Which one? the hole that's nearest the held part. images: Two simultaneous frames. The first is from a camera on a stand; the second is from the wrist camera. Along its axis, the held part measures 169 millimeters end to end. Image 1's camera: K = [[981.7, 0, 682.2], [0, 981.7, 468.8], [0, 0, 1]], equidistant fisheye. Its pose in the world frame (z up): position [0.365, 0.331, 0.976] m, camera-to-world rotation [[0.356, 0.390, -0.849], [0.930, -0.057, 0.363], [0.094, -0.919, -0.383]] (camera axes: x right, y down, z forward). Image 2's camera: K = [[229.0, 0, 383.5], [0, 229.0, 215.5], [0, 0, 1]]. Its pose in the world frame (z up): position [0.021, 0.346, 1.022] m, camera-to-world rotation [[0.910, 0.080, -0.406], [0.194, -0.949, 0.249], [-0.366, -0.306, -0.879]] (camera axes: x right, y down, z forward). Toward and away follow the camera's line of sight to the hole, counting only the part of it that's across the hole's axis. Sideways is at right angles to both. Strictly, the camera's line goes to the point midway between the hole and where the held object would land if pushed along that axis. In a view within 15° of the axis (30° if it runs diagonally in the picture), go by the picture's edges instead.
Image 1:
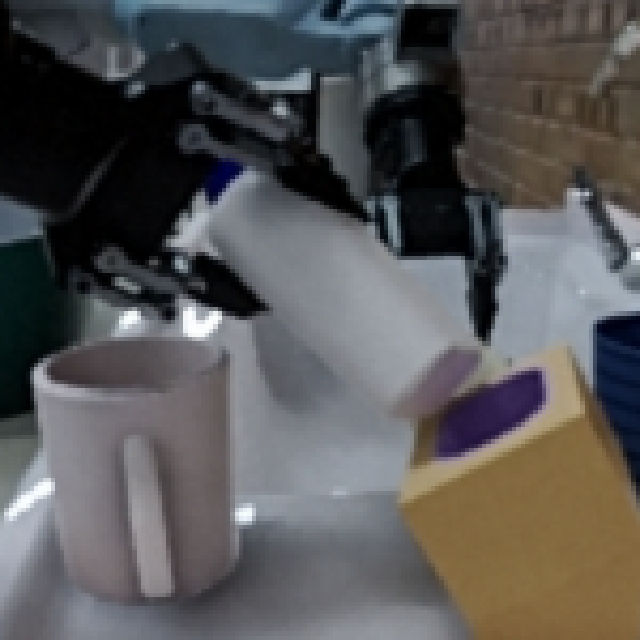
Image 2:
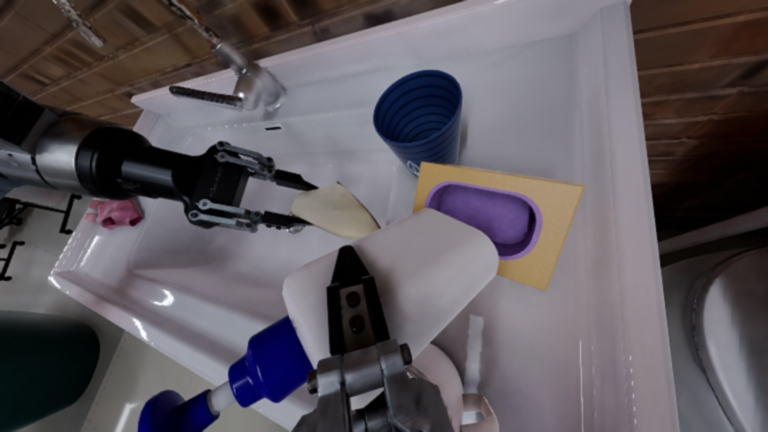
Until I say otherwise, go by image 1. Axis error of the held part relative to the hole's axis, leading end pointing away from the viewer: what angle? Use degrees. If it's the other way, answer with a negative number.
-24
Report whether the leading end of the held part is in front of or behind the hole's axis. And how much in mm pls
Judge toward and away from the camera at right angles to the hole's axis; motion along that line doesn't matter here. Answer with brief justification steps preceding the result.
Image 1: leading end at [441, 387], hole at [492, 410]
Image 2: leading end at [455, 239], hole at [475, 219]
Let g be the gap along the axis, d the offset away from image 1's camera, and s the offset to the right in image 1
s ≈ -12.8 mm
In image 1 it looks 17.7 mm out along the axis: 0.97 g + 0.25 d = 17.7
In image 2 it looks 1.3 mm across the axis (down is positive): -0.74 d - 0.67 s = 1.3
Solving: g = 15.7 mm, d = 9.8 mm
Answer: behind, 9.8 mm
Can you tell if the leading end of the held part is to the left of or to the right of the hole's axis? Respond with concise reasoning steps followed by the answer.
Leading end at [441, 387], hole at [492, 410]
Gap along the axis ≈ 15.8 mm
Pushed straight in, it lands at [460, 421]
Its miss has a component of 32.8 px to the left
Scale that way ≈ 2.56 px/mm
Offset = 32.8 / 2.56 = 12.8 mm
Answer: left
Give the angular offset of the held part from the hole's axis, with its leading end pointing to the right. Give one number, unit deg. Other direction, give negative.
16
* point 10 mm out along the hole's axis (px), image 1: [480, 388]
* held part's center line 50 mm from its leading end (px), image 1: [355, 301]
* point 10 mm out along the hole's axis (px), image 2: [472, 221]
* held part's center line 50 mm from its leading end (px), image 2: [402, 275]
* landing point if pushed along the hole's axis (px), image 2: [461, 234]
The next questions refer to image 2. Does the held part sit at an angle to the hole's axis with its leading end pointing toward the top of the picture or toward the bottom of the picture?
up
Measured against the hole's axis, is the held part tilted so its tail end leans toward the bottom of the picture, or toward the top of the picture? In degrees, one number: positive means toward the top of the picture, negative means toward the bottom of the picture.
-17
